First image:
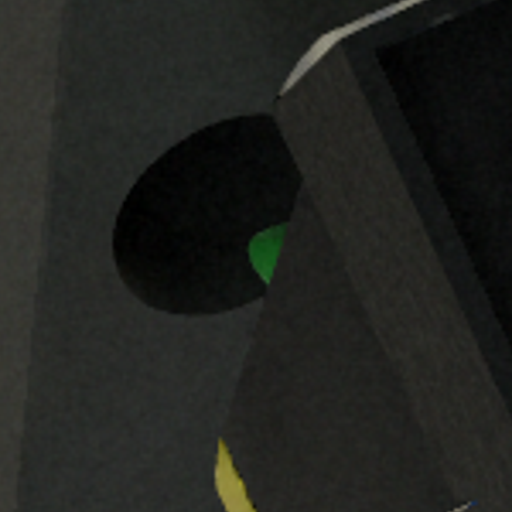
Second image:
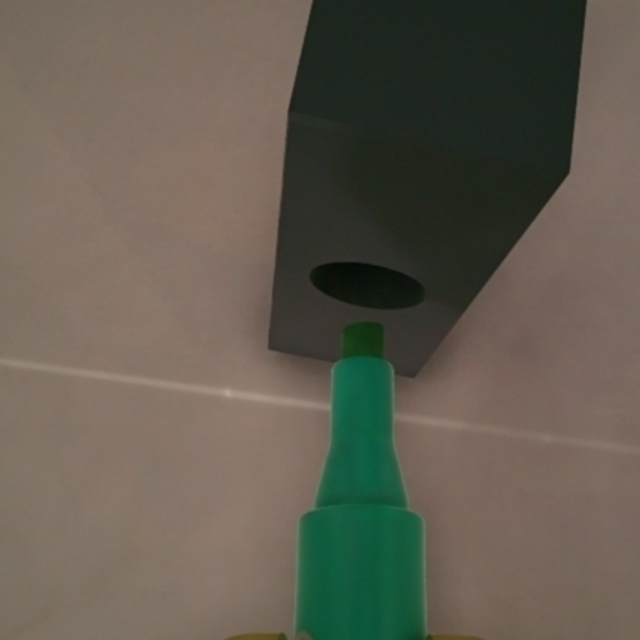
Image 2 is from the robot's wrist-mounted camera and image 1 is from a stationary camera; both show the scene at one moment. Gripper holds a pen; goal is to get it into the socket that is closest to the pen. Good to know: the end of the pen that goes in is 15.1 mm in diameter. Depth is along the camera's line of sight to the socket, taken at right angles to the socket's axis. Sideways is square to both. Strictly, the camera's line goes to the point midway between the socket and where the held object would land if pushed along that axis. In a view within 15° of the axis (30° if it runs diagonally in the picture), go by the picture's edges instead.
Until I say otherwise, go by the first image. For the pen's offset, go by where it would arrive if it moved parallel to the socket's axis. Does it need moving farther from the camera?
Yes.
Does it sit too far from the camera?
No.
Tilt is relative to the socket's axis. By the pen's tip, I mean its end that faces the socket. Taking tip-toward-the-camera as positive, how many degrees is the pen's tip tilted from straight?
-3 degrees
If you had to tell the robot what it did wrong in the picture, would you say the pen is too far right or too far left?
I'd say it's too far right.
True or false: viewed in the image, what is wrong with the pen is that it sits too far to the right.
True
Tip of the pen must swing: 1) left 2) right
2
